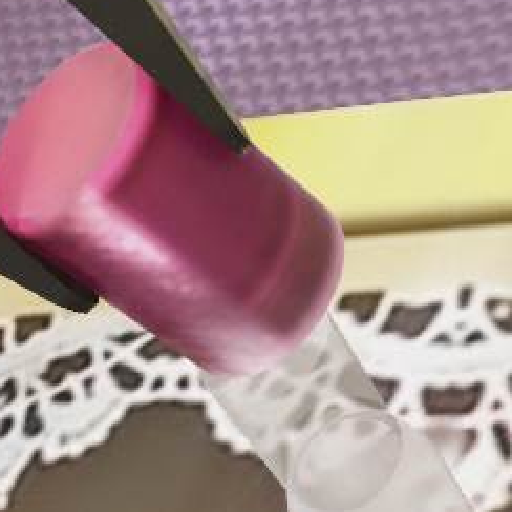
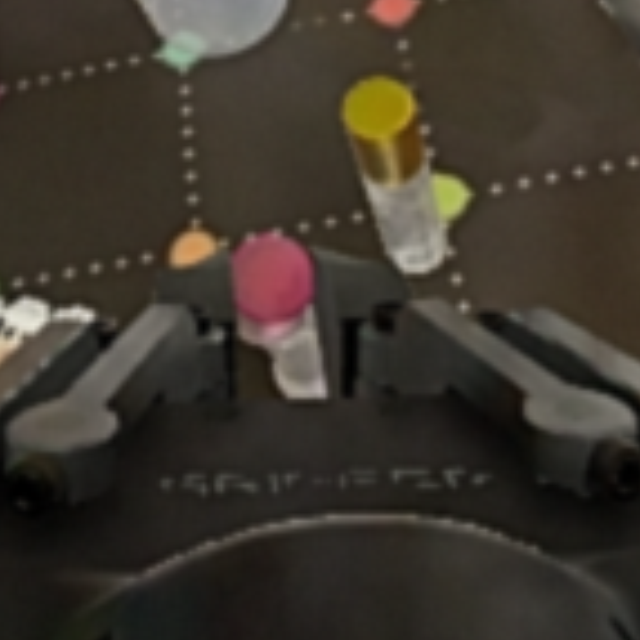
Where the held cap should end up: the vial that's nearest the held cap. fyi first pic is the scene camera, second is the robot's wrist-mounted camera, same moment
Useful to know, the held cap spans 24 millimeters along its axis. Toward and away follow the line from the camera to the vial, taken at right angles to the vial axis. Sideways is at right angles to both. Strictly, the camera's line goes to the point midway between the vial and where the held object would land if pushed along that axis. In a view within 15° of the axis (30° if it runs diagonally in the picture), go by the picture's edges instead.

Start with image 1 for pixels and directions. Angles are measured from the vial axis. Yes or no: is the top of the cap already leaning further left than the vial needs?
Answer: yes
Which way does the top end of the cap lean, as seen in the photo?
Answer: Left
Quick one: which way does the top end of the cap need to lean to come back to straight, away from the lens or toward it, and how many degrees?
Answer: Toward the lens, 11°
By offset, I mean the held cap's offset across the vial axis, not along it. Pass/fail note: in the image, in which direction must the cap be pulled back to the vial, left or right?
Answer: Left
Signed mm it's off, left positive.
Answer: -2.6 mm
